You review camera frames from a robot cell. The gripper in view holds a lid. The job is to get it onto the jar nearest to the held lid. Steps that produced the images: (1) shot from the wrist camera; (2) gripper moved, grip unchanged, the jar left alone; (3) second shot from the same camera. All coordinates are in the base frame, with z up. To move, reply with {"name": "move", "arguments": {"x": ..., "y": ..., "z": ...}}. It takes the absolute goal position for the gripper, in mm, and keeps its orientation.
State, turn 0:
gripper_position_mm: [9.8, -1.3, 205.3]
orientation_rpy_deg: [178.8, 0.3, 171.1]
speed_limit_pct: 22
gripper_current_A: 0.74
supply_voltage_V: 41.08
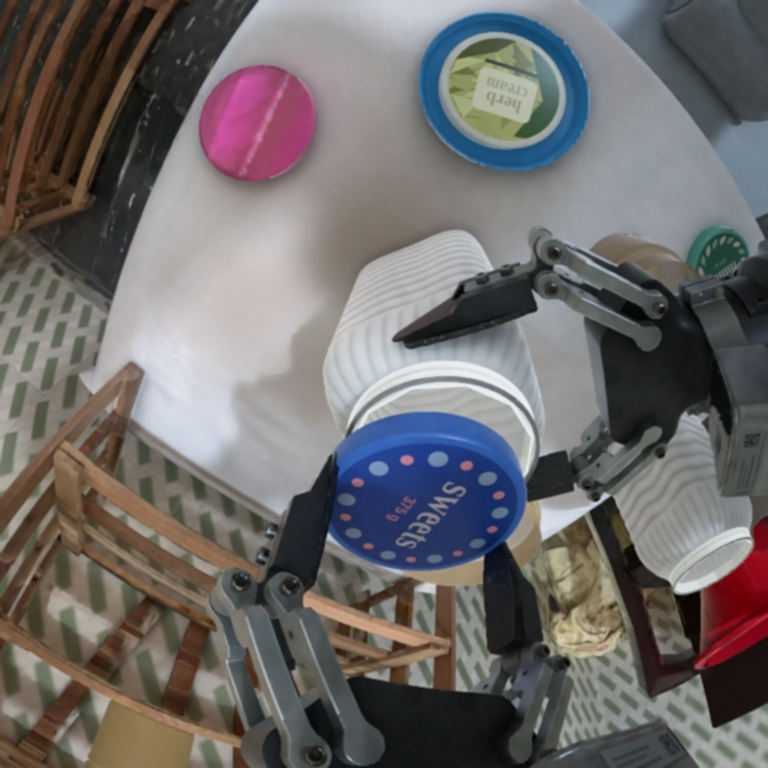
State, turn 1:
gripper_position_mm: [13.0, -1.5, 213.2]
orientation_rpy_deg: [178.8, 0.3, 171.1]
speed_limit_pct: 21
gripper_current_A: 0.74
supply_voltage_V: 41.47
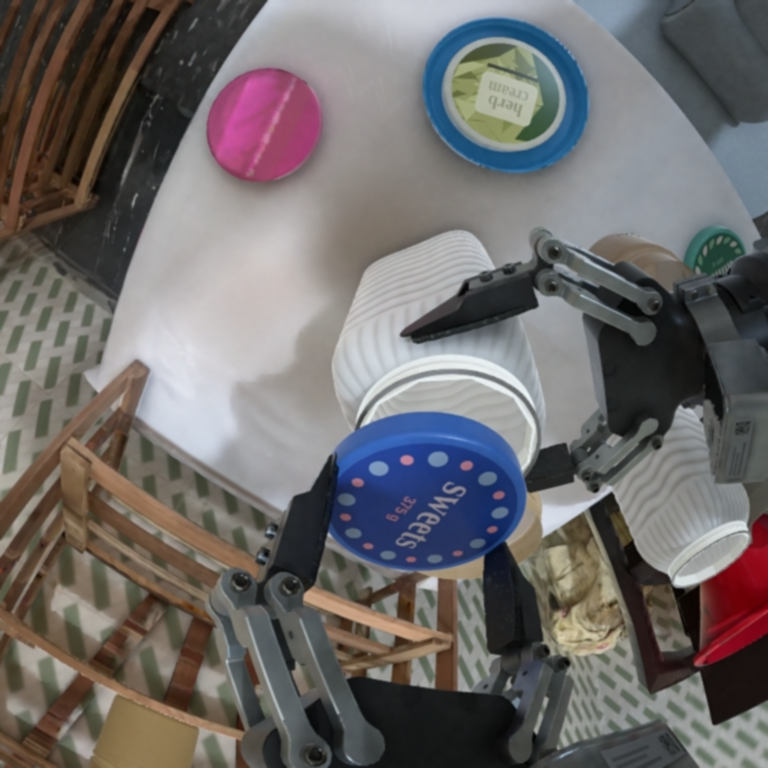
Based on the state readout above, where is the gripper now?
[13.0, -1.5, 213.2]
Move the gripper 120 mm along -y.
{"name": "move", "arguments": {"x": 13.0, "y": -121.5, "z": 213.2}}
